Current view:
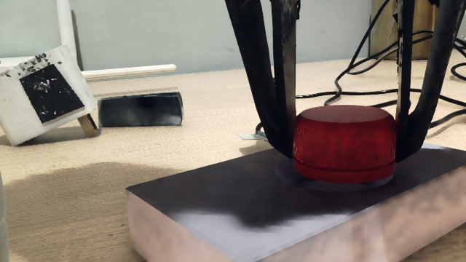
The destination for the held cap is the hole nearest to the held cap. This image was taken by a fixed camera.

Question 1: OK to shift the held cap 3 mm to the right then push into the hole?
No. That move goes the wrong way. Shift the held cap 3 mm to the left. Then slide it straight in.
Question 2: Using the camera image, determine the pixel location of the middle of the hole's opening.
(332,170)
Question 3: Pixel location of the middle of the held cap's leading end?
(343,165)
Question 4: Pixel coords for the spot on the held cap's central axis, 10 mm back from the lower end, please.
(343,135)
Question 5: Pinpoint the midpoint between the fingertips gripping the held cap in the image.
(343,148)
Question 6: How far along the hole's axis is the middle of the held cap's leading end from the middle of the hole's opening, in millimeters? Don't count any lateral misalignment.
1 mm
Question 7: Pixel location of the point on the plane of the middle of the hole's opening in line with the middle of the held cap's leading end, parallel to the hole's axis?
(343,170)
